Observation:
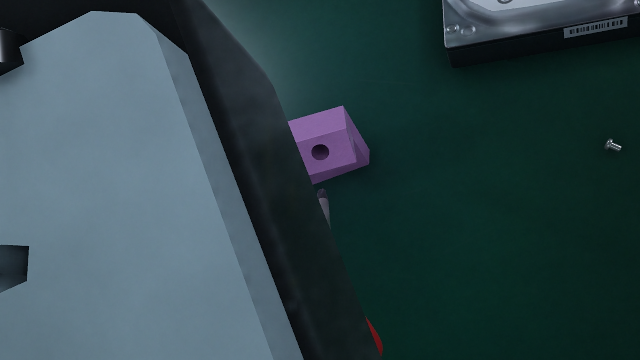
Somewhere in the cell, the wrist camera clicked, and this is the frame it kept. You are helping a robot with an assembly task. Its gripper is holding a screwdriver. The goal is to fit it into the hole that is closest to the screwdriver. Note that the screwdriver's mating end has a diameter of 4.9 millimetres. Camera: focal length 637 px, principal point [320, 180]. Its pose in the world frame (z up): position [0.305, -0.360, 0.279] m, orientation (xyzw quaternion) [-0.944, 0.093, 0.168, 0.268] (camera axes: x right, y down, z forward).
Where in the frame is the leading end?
[321, 189]

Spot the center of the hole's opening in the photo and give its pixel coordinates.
[320, 152]

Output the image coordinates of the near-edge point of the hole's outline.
[319, 144]

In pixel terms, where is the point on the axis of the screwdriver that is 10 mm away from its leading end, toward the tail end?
[322, 199]

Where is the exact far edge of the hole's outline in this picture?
[320, 160]

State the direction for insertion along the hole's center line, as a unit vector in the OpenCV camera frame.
[-0.02, -0.47, 0.88]

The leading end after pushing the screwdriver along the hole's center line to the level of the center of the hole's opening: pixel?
[320, 167]

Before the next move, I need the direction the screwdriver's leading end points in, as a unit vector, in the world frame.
[-0.16, 0.82, -0.56]

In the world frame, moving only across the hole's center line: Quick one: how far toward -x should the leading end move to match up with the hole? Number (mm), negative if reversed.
-2.6

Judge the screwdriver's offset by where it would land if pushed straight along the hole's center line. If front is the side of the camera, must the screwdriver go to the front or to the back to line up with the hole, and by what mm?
To the front, 7.7 mm.

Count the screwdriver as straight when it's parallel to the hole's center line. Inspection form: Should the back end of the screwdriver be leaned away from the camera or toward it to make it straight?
The back end should be leaned 6° away from the camera.

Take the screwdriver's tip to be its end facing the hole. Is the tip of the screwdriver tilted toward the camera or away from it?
away
